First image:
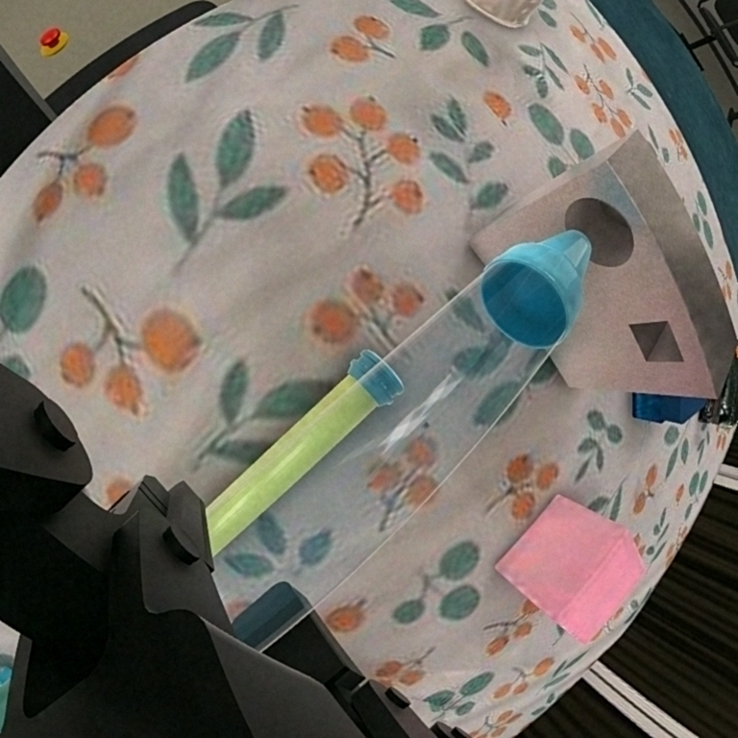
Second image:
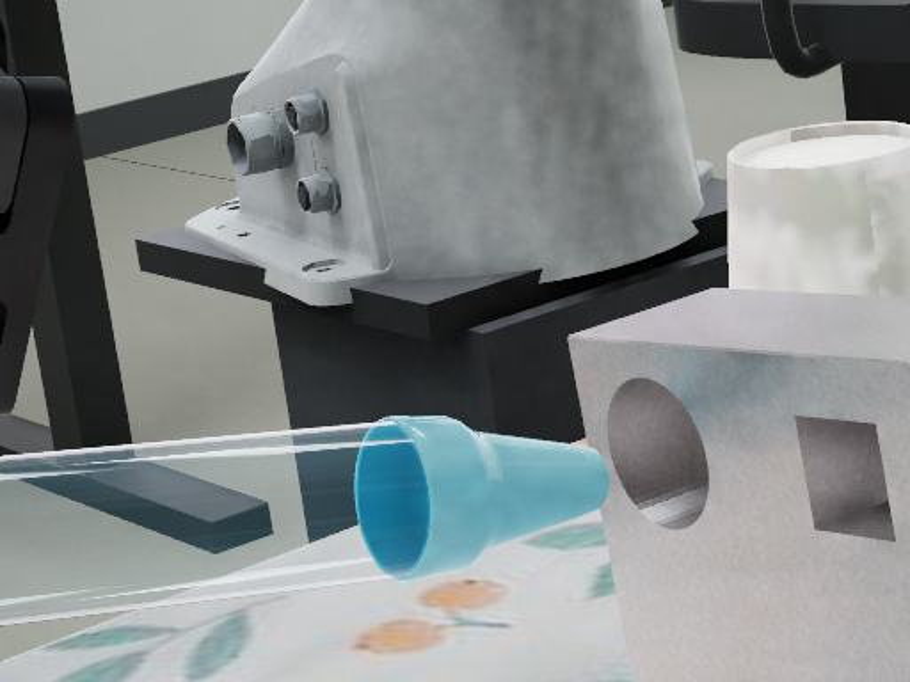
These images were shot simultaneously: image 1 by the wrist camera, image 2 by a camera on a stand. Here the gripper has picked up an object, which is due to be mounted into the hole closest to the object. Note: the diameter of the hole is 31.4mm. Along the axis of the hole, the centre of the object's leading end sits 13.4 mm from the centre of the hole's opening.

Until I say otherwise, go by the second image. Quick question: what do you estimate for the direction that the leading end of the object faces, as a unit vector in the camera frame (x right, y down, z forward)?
[0.87, -0.07, 0.50]

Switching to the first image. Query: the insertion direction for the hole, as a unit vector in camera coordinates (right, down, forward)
[0.72, -0.67, 0.16]

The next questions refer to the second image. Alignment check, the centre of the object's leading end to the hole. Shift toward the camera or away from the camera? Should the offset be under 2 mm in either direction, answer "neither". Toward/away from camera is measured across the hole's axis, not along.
Toward

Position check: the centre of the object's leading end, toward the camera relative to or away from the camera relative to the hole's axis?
Away

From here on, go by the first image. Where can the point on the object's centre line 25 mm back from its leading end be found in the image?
[550, 274]

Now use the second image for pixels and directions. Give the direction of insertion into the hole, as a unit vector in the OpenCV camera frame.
[0.81, -0.26, 0.53]

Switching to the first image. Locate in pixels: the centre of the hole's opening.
[598, 233]

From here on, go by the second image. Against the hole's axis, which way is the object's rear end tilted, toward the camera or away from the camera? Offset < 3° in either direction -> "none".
none

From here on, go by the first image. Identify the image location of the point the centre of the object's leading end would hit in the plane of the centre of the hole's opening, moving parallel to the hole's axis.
[591, 227]

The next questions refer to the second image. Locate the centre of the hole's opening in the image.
[657, 454]

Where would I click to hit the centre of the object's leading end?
[595, 478]

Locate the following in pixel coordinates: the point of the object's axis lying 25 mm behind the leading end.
[486, 489]

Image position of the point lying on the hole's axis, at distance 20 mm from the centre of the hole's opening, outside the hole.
[577, 482]

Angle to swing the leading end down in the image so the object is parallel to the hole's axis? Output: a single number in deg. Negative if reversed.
-12

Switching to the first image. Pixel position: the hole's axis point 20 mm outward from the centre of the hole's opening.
[576, 260]

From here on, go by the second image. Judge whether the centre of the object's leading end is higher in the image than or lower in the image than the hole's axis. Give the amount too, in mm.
0.4 mm lower

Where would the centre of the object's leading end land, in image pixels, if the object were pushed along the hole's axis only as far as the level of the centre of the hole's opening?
[648, 459]

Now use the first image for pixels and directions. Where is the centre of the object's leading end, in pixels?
[576, 244]
